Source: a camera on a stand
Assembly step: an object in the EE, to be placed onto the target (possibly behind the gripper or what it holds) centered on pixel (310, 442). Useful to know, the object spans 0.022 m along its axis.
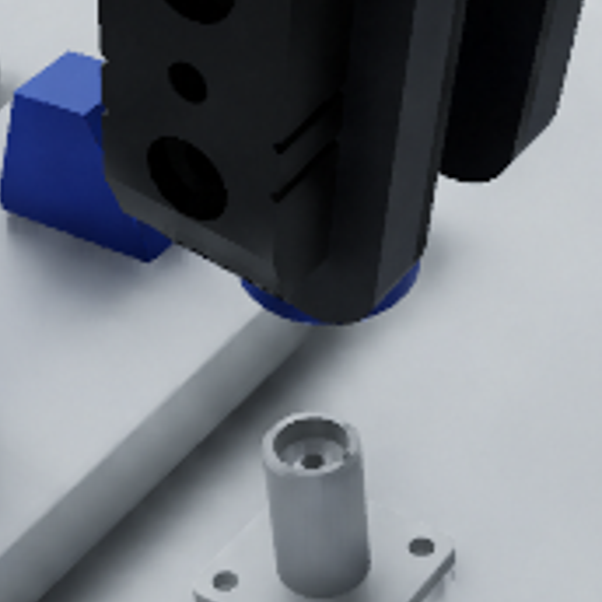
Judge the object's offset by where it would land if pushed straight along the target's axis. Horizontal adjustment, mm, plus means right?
-2.7 mm
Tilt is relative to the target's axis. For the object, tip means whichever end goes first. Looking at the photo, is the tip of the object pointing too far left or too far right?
It's pointing too far left.
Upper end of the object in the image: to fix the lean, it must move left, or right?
left
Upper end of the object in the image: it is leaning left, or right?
right
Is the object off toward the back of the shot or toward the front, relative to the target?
Toward the back
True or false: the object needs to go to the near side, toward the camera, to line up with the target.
True
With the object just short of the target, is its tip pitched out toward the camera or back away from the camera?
Back away from the camera
